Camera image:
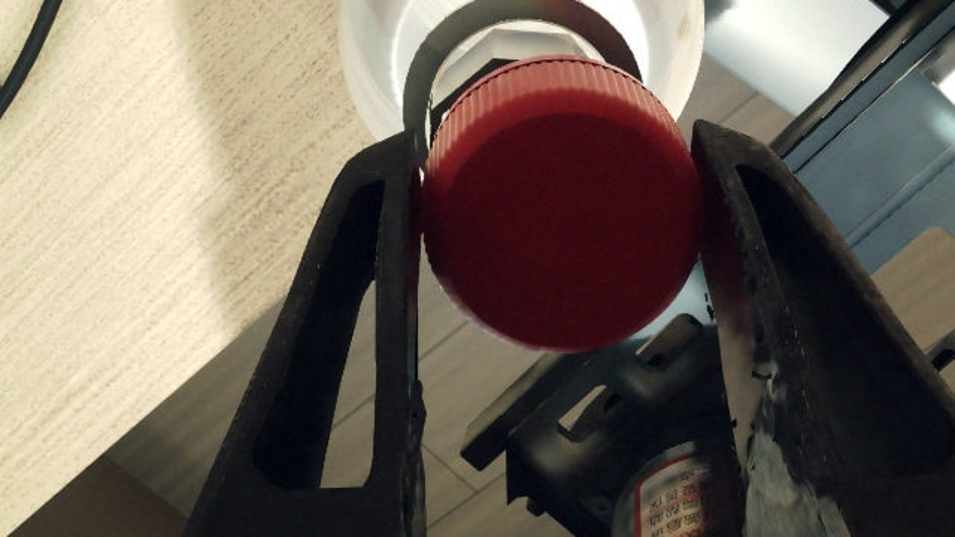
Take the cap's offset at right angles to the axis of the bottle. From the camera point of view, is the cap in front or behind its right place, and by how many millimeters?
Behind, 1.4 mm
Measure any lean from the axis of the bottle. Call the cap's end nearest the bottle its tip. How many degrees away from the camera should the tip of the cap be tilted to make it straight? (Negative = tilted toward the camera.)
-4°
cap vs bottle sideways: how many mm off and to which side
3.4 mm, right
